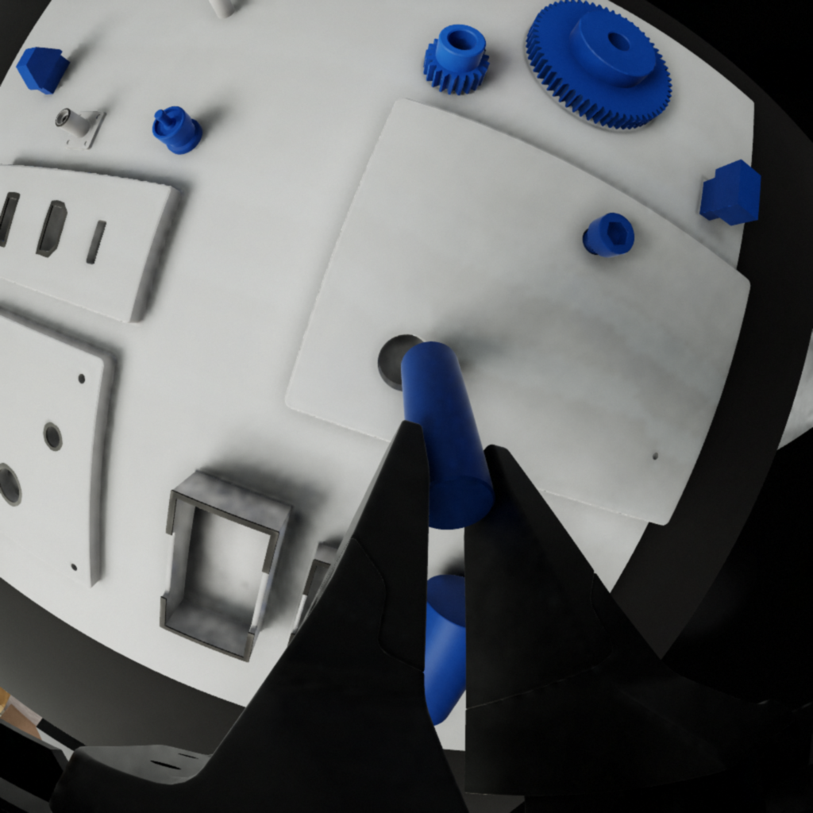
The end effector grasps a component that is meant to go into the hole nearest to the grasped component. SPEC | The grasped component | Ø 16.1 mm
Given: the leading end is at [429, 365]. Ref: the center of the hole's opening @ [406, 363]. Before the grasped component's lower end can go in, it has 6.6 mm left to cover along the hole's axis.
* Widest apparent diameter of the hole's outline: 57 px
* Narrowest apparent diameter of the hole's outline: 56 px
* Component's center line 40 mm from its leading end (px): [447, 470]
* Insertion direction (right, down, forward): [-0.04, -0.19, 0.98]
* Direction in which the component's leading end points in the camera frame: [-0.05, -0.61, 0.79]
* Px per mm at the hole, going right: 3.4
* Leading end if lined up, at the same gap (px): [407, 365]
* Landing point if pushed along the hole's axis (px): [427, 363]
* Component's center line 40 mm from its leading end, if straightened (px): [451, 385]

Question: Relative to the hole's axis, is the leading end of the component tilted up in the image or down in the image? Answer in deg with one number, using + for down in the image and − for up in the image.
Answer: -27

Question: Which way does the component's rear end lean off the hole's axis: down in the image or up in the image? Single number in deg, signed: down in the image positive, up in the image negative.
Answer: 27

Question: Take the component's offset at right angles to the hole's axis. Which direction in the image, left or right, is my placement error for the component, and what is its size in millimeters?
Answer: Right, 6.1 mm

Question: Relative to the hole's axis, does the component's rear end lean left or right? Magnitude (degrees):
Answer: 0°

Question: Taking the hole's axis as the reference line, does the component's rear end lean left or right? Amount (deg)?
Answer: 0°
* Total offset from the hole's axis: 6.1 mm
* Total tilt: 27°
